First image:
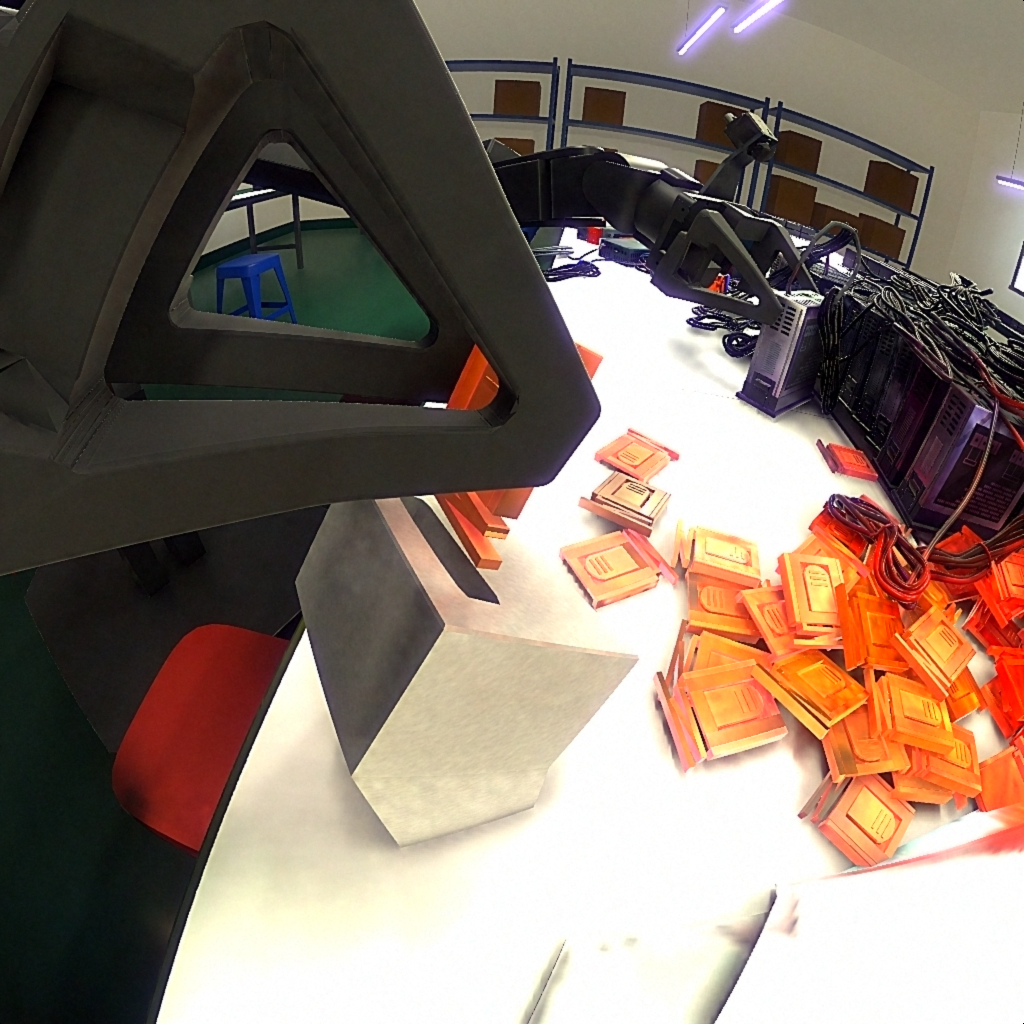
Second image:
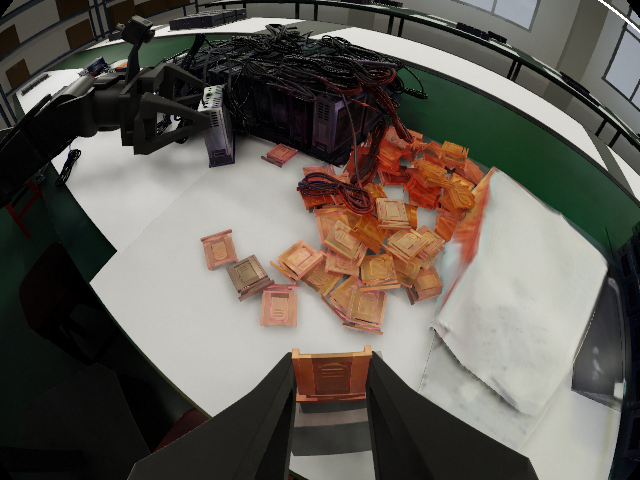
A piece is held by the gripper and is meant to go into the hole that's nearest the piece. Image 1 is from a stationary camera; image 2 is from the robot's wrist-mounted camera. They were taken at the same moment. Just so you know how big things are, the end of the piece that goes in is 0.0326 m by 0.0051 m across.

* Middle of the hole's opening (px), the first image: (440, 539)
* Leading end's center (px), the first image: (451, 511)
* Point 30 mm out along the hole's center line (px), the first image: (529, 393)
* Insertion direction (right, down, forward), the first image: [-0.52, 0.83, 0.20]
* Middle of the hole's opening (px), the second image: (337, 404)
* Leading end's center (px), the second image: (332, 398)
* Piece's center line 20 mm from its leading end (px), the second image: (332, 376)
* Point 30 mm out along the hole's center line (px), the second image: (330, 362)
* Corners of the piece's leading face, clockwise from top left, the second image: (296, 395), (367, 392), (368, 400), (296, 403)
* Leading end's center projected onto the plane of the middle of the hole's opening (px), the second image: (333, 404)
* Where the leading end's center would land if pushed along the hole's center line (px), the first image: (437, 535)
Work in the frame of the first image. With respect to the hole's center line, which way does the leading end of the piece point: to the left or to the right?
Right
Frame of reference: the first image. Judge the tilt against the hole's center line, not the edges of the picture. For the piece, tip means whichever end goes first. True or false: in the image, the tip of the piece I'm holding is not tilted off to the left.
True
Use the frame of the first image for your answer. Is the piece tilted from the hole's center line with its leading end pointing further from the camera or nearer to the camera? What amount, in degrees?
10° further
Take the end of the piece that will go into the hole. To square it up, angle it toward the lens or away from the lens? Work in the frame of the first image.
Toward the lens
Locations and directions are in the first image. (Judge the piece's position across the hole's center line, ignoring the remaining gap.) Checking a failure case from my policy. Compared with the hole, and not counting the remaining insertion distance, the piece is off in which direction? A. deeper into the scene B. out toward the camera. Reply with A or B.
A
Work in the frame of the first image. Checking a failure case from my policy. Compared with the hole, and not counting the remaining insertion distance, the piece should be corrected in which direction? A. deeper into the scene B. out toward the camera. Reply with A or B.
B
